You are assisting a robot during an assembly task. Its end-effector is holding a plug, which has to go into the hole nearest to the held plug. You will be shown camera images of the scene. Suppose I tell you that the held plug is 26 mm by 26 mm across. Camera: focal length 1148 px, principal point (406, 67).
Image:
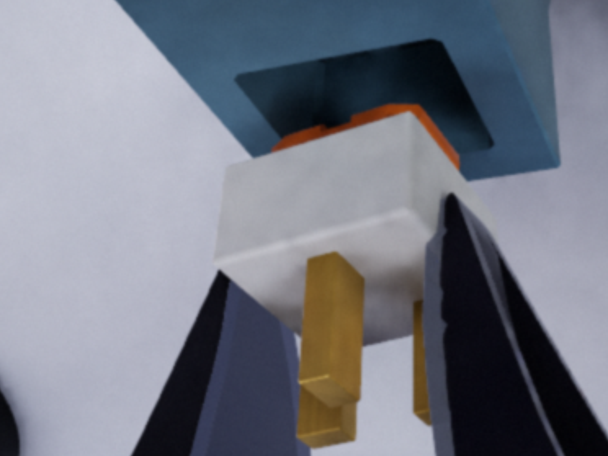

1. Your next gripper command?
Swing the plug's back end 6° further from the camera, pivoting on its leading end. Twist it 8° clockwise, as seen from its back end. Move the plug 3.4 mm nearer to the camera. Then guide it straight in.

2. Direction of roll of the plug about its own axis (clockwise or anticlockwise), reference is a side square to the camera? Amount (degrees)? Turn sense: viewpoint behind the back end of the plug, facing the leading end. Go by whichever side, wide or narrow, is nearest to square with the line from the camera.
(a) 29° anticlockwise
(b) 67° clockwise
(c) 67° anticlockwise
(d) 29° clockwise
a
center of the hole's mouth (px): (369, 113)
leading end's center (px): (365, 150)
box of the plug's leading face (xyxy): [262, 92, 467, 202]
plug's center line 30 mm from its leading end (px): (358, 364)
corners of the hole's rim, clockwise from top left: (230, 75), (439, 36), (496, 148), (312, 176)
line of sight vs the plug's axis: 53°
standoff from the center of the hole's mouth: 3.5 mm
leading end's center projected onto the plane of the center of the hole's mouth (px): (366, 127)
